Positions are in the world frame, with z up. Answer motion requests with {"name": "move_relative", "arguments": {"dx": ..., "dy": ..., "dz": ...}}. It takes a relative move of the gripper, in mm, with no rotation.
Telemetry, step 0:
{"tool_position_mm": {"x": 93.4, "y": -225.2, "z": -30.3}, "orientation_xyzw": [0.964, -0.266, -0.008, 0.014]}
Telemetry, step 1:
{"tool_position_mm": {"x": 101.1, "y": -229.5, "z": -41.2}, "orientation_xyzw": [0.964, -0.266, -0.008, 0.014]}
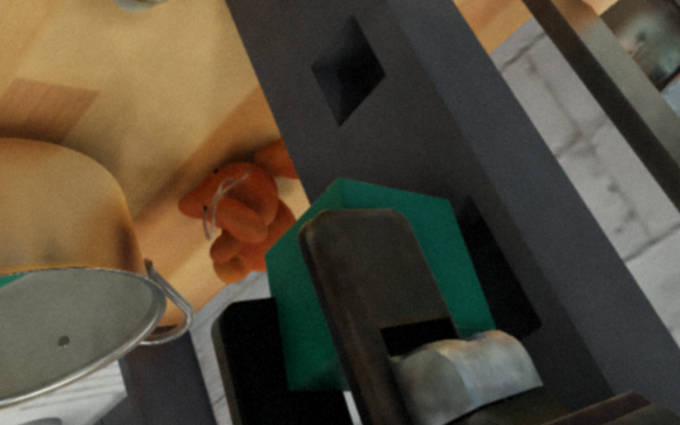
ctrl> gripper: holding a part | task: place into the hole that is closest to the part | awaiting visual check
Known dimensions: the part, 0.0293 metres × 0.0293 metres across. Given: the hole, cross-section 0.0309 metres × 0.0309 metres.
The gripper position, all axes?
{"x": 101.1, "y": -229.5, "z": -41.2}
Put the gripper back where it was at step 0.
{"name": "move_relative", "arguments": {"dx": -7.7, "dy": 4.3, "dz": 10.9}}
